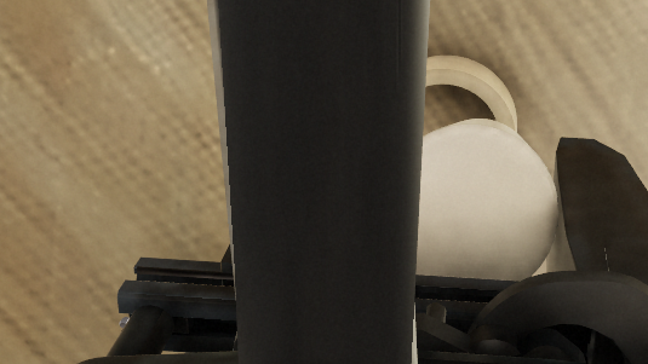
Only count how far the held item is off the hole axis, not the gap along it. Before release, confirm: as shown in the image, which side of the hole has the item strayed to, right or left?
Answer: Right

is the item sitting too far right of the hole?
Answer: yes

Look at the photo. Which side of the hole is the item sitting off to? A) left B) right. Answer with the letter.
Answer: B

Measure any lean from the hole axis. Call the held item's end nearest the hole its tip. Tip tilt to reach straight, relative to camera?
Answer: 17.0° toward the camera.

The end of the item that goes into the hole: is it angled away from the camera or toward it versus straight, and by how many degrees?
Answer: Away from the camera, 17.0°

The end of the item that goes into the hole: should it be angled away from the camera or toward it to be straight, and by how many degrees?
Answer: Toward the camera, 17.0°
